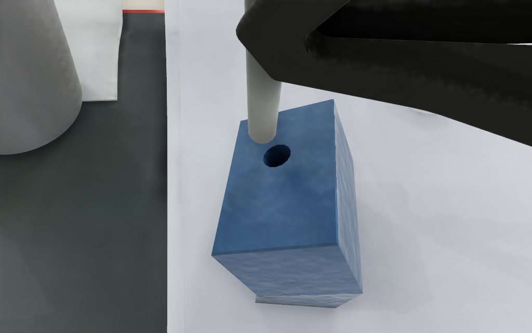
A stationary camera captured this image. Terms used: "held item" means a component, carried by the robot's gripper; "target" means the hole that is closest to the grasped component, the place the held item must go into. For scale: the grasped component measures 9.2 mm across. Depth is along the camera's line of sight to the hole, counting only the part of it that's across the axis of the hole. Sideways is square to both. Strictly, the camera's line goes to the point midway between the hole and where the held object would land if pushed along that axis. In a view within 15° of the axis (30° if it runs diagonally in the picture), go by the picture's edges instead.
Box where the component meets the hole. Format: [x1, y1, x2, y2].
[170, 40, 300, 170]
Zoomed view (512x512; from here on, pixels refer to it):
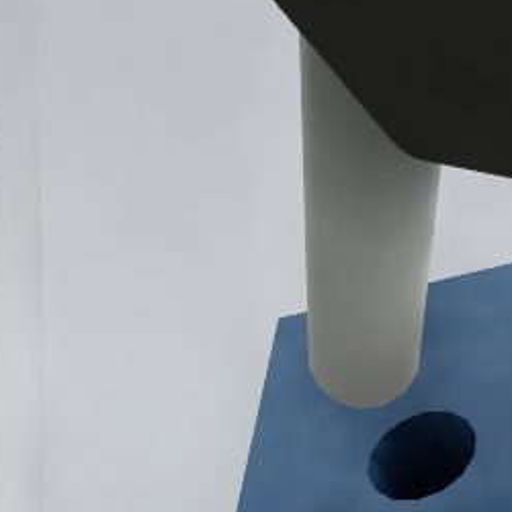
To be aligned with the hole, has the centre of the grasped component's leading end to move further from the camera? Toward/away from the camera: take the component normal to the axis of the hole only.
no
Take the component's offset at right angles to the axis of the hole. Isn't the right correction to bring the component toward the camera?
Yes
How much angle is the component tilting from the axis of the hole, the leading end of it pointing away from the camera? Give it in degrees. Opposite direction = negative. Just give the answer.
24
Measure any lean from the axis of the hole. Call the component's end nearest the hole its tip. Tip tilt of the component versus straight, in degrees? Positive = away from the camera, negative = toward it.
+24°
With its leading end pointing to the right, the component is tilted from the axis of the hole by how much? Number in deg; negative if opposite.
-16
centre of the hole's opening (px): (421, 454)
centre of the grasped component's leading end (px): (363, 364)
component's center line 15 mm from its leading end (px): (368, 258)
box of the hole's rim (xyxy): [368, 411, 475, 500]
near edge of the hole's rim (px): (441, 490)
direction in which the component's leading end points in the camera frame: [-0.03, 0.42, 0.91]
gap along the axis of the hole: 9.8 mm
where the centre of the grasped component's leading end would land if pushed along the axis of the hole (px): (406, 439)
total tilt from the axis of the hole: 29 deg
